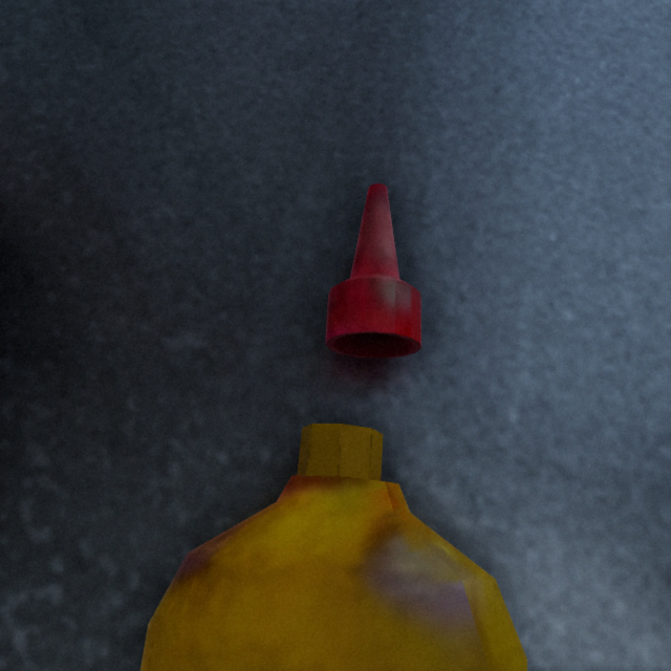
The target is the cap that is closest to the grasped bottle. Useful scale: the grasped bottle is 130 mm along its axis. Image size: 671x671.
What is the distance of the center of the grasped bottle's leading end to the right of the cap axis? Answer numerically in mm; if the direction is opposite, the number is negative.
-5.1

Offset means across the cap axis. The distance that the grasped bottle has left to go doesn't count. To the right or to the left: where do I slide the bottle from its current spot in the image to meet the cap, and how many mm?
To the right, 5.1 mm

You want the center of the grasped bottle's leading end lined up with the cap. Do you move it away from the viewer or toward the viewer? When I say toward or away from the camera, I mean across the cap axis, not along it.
away

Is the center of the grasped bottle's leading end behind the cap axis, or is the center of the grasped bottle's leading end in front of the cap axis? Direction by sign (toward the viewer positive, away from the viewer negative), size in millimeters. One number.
3.6

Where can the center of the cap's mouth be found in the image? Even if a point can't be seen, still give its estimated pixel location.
(373, 345)

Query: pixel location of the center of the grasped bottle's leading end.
(342, 431)

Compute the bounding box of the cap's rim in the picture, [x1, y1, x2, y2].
[332, 332, 413, 356]

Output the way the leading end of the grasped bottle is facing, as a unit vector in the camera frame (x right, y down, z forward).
[0.08, -0.93, 0.35]

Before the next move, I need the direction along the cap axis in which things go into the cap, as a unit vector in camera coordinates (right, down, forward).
[0.07, -0.95, 0.31]

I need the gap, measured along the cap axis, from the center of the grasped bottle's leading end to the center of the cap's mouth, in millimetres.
18.4 mm

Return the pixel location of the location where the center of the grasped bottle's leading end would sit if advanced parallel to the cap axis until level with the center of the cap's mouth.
(348, 338)

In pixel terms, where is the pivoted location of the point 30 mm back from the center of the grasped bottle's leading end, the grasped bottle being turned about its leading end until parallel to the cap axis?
(330, 607)
